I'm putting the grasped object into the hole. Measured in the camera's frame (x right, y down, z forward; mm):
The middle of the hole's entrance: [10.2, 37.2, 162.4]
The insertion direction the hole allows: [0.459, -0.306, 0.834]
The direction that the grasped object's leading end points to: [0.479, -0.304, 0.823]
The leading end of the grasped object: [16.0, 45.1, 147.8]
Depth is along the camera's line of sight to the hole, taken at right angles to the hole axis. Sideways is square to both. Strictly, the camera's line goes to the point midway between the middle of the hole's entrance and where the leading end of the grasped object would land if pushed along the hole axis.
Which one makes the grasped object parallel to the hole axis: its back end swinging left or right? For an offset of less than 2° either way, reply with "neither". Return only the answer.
neither
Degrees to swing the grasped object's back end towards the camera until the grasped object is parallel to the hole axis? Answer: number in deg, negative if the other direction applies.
1
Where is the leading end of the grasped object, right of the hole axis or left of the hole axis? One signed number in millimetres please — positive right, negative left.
12.3
